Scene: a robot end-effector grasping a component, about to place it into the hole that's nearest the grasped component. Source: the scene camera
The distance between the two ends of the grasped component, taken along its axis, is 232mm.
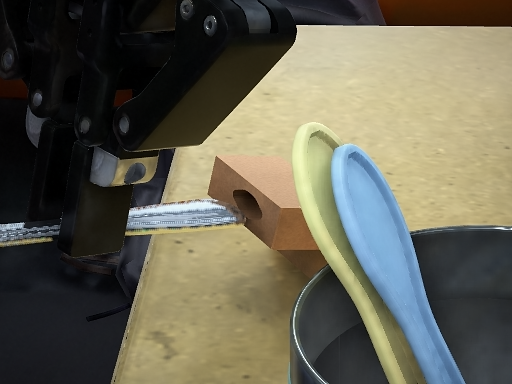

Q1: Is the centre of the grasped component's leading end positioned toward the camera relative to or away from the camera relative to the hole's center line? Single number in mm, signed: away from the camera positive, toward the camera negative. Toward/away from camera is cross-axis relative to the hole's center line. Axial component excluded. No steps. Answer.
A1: 1
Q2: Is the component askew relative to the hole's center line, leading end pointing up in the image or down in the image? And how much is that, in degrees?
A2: Up, 5 degrees
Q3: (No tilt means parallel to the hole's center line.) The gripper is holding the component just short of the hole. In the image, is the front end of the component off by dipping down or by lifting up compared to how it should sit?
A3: up
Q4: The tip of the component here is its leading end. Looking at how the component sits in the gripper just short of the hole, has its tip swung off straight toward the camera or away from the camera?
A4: Its tip has swung 12° away from the camera.
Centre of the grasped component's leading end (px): (237, 211)
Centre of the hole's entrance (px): (247, 204)
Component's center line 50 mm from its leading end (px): (126, 222)
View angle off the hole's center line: 59 degrees
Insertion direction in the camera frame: [0.85, 0.01, 0.52]
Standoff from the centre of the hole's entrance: 3 mm
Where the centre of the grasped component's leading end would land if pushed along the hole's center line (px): (245, 211)
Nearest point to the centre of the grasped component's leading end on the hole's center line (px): (239, 204)
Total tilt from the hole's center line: 13 degrees
